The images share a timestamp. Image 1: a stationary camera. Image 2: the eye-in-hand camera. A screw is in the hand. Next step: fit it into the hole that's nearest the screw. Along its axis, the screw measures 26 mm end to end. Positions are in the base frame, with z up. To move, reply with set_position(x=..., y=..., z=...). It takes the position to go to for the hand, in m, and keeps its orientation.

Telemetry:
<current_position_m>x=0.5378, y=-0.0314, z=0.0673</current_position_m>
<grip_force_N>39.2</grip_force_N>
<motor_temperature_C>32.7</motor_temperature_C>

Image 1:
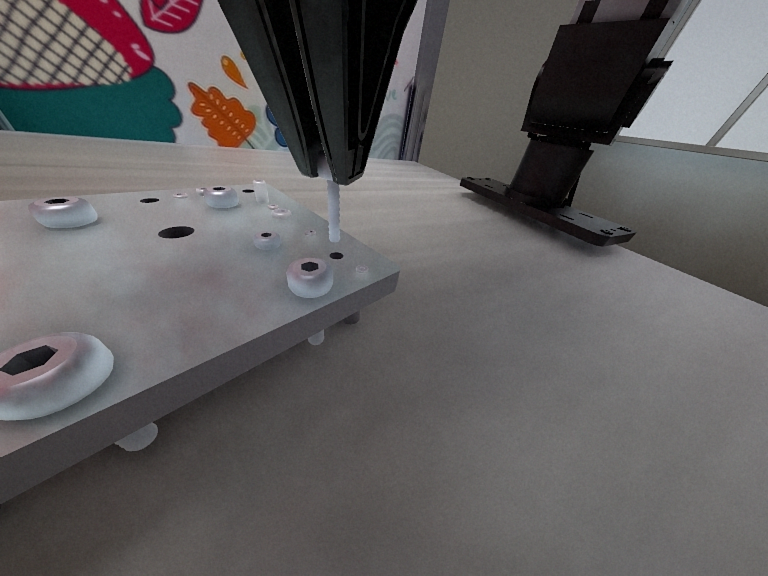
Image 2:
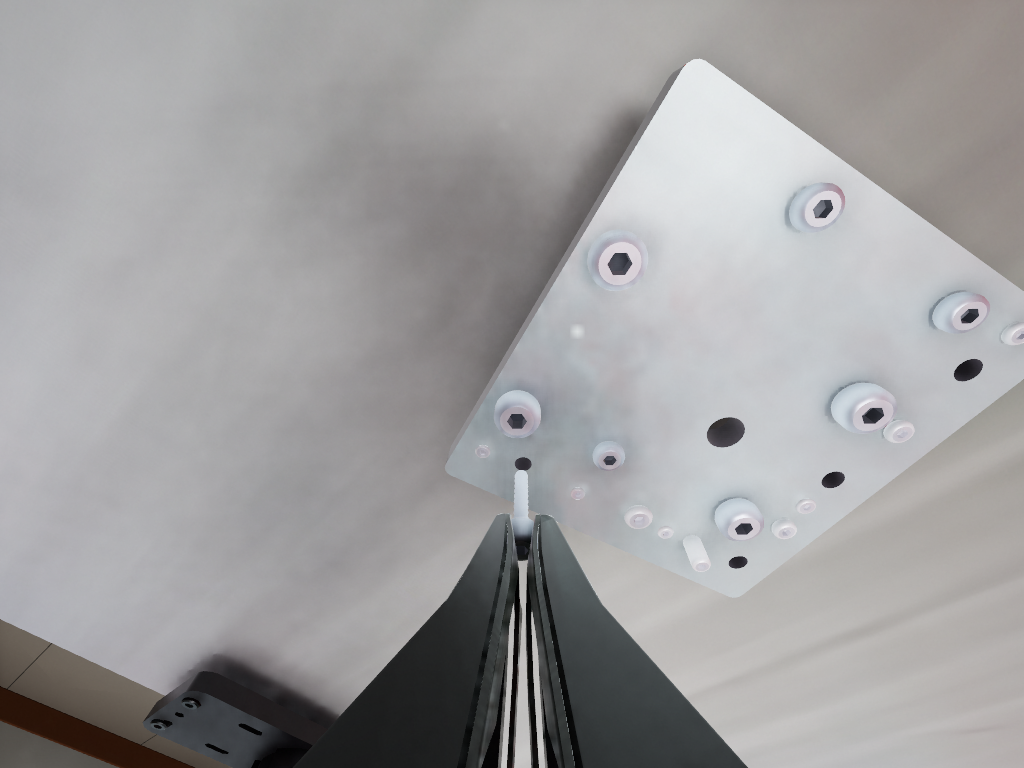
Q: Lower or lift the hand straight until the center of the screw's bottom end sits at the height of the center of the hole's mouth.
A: set_position(x=0.5378, y=-0.0314, z=0.0602)
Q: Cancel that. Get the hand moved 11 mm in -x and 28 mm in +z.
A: set_position(x=0.5268, y=-0.0314, z=0.0953)
